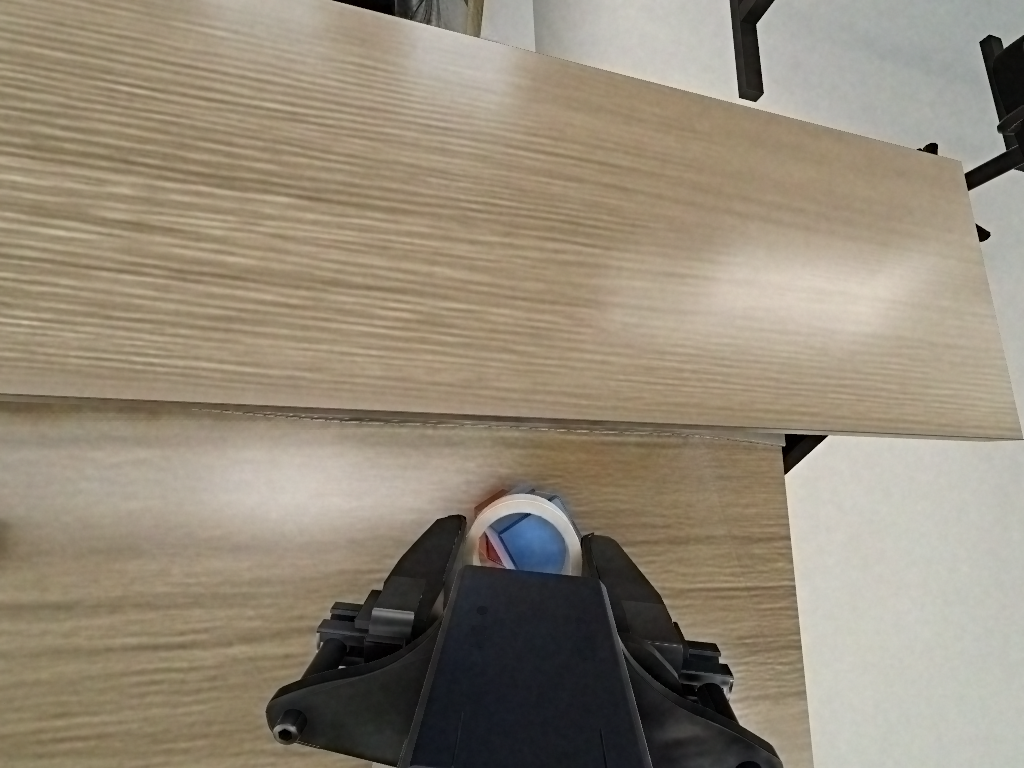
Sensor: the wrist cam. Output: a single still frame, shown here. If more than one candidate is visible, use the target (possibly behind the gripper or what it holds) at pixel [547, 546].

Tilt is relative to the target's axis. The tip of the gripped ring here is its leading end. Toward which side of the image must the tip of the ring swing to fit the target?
Left
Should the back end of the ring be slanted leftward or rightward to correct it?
It should be slanted rightward.
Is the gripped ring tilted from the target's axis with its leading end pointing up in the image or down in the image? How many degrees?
5° up
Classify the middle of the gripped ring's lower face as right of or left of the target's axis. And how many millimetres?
12 mm left
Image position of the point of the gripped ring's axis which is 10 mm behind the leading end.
[522, 558]
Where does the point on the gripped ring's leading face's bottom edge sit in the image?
[522, 608]
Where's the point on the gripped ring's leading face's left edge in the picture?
[467, 548]
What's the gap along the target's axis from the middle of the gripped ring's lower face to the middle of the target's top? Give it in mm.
6 mm
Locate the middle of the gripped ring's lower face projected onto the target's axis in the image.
[552, 549]
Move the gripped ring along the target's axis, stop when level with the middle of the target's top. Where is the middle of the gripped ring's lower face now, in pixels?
[518, 546]
